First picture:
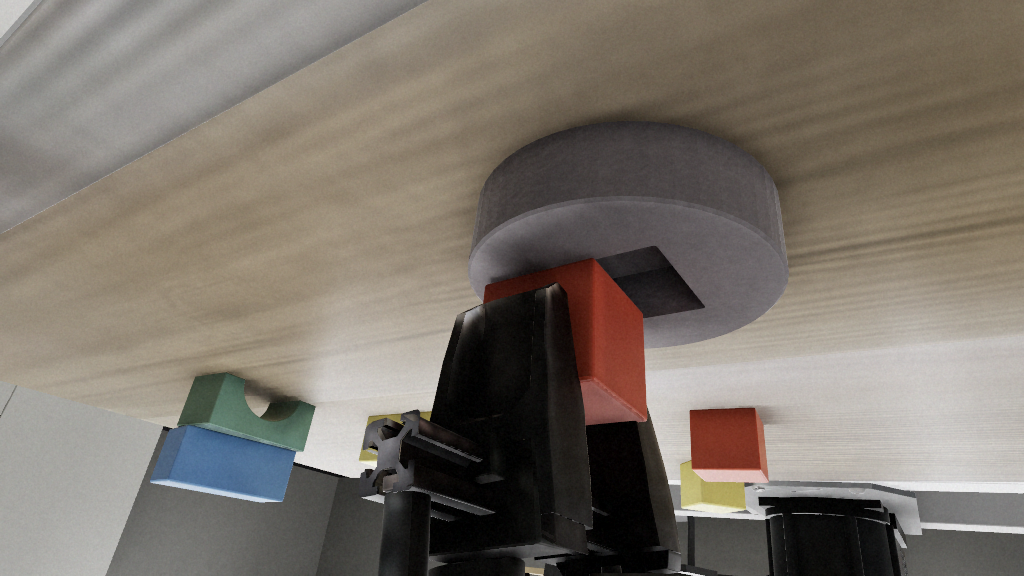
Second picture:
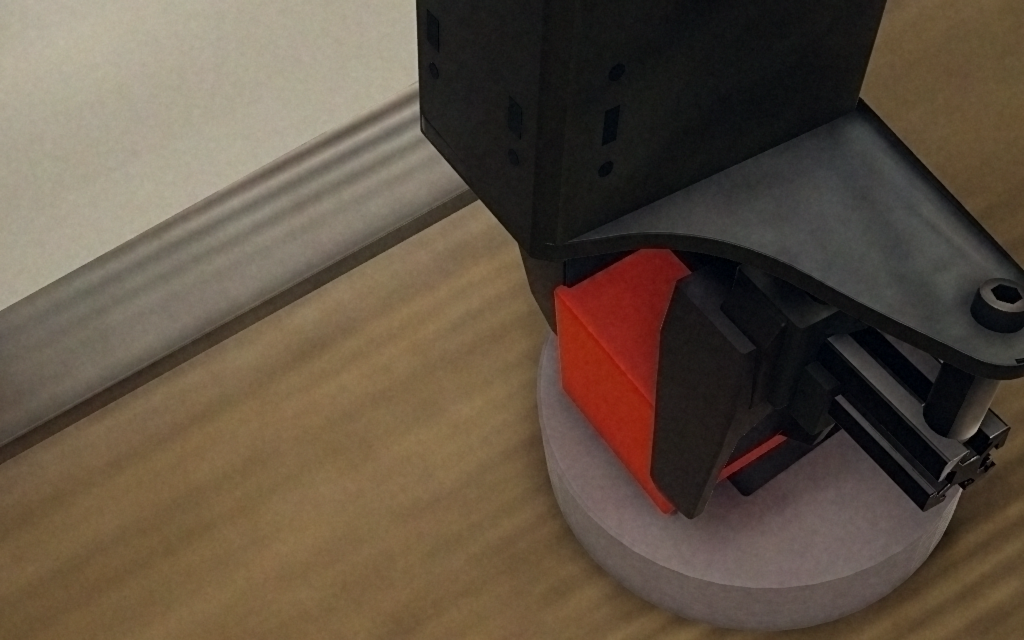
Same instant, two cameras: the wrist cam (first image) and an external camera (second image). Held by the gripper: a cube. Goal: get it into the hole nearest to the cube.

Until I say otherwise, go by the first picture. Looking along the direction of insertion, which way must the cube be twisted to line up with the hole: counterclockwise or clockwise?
counterclockwise
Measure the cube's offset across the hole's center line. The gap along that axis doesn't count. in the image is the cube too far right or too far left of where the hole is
too far left
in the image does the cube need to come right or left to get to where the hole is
right
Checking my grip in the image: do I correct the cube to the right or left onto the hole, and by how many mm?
Right, 12.8 mm
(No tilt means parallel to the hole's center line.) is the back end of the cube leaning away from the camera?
no
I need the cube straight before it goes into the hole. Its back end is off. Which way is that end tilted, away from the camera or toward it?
Toward the camera.
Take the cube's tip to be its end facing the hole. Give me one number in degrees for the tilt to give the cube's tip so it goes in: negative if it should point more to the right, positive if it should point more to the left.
-2°
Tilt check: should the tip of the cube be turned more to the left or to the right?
right
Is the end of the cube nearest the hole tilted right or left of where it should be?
left
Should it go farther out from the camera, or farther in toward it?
Farther in toward the camera, 3.6 mm.
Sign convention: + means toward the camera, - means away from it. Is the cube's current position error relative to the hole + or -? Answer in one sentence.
The error is -.
